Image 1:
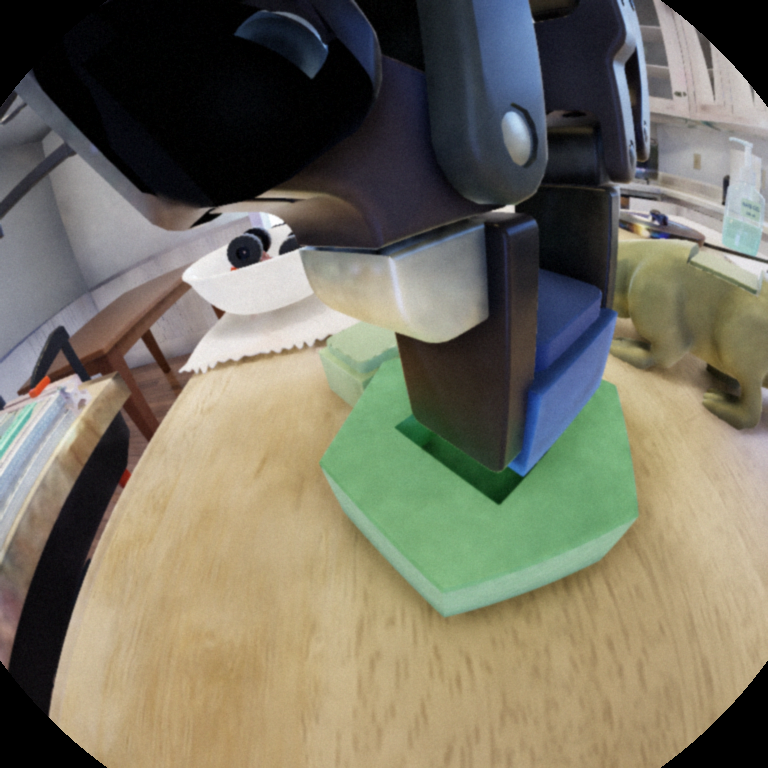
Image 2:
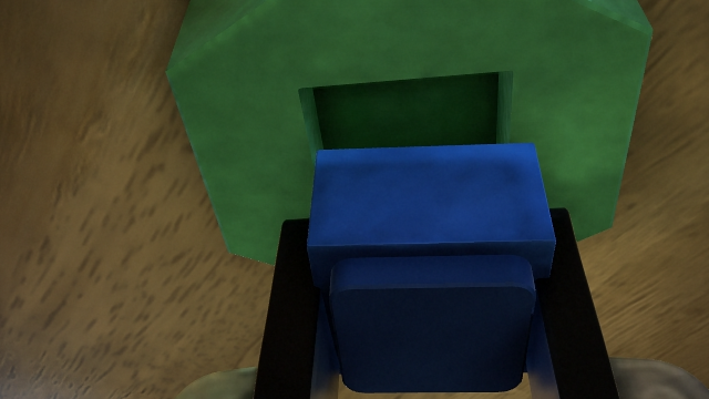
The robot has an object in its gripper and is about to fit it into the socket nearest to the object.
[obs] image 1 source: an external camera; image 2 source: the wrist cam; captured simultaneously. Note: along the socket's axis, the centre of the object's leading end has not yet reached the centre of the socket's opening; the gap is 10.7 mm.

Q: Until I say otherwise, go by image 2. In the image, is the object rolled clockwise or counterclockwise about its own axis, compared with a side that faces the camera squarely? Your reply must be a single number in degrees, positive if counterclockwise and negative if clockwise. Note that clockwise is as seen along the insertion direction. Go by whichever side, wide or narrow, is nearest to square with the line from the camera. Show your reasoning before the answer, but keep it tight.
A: Across its leading end, its midline runs from (327, 221) to (525, 216)
Square to the camera, that would run from (327, 223) to (525, 214)
So it's rolled about 1° clockwise
Final answer: -1

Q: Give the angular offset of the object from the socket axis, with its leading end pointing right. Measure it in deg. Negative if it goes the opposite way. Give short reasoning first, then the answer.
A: Leading end at (425, 219)
20 mm back along its center line: (429, 321)
If it were straight, that would be at (433, 319)
The difference has a component of 3.9 px left
At about 7.01 px/mm, that's 3.9 / 7.01 = 0.6 mm
Its rear end leans asin(0.6 / 20) = 2° that way, so its leading end points right
Final answer: 2

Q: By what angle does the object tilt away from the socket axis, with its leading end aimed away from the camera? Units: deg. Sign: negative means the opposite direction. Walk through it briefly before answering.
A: Leading end at (425, 219)
20 mm back along its center line: (429, 321)
If it were straight, that would be at (433, 319)
The difference has a component of 1.1 px farther from the camera
At about 4.14 px/mm, that's 1.1 / 4.14 = 0.3 mm
Its rear end leans asin(0.3 / 20) = 1° that way, so its leading end points closer to the camera
Final answer: -1

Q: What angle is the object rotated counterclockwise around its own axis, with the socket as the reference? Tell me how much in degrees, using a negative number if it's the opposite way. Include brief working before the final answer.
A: Across its leading end, its midline runs from (327, 221) to (525, 216)
Matched to the socket, that would run from (327, 223) to (525, 214)
So it's rolled about 2° clockwise
Final answer: -2

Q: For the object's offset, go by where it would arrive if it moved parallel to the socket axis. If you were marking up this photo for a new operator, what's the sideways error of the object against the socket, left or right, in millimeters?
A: Right, 1.7 mm

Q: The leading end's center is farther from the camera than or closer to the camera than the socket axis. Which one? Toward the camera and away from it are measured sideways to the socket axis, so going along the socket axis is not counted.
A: Farther

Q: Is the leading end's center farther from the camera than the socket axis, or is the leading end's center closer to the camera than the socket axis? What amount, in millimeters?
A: Farther, 3.8 mm
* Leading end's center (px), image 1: (508, 391)
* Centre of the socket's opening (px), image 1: (488, 422)
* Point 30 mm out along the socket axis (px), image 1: (491, 309)
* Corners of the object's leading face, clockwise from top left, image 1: (407, 396), (495, 336), (600, 386), (522, 478)
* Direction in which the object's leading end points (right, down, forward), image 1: [0.18, 0.76, 0.62]
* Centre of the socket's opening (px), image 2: (410, 159)
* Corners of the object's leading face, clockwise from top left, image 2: (316, 149), (535, 141), (516, 278), (336, 281)
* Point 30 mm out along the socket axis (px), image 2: (419, 300)
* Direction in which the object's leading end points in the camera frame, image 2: [0.04, -0.71, 0.70]
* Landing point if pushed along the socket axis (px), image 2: (421, 174)
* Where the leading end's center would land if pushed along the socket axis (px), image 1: (504, 425)
